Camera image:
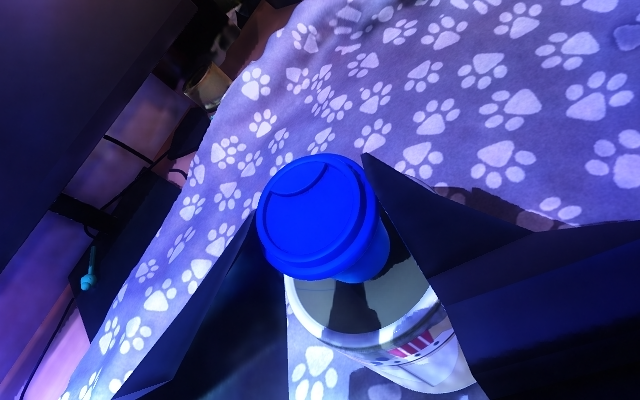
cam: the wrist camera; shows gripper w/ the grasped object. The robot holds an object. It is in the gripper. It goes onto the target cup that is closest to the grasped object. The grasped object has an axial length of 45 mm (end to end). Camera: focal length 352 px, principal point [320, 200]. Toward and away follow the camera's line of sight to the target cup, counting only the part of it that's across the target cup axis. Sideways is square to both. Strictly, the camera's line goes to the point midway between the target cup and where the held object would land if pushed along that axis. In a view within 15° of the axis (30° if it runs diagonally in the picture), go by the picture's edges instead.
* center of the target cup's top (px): [358, 249]
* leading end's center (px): [355, 248]
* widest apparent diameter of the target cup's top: 190 px
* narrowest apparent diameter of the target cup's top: 156 px
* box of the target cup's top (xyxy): [285, 170, 453, 349]
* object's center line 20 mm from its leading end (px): [337, 232]
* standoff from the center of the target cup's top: 8 mm
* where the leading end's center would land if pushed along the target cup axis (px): [365, 255]
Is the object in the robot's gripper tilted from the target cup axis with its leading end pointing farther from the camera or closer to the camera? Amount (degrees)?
14° farther
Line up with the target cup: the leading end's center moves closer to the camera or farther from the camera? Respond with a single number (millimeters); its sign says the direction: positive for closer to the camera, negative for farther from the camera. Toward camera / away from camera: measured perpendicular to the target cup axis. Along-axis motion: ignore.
-5
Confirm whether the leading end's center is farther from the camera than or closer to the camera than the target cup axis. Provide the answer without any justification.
closer
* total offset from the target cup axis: 5 mm
